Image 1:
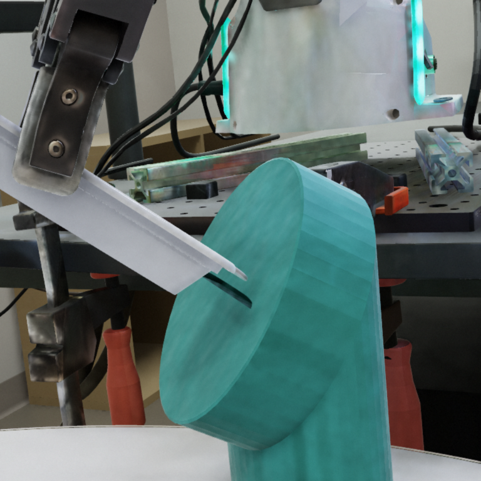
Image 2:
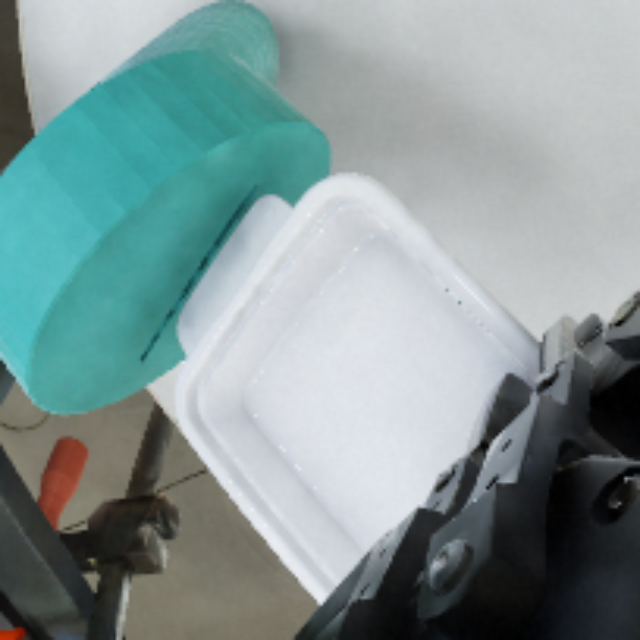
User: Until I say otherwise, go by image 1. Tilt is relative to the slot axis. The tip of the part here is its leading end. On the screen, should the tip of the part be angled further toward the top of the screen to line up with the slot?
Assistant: Yes
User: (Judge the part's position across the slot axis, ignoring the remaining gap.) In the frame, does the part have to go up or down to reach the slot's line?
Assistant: It has to go down in the frame.
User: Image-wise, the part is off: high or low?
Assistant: High
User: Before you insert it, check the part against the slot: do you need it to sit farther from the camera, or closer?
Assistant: Farther
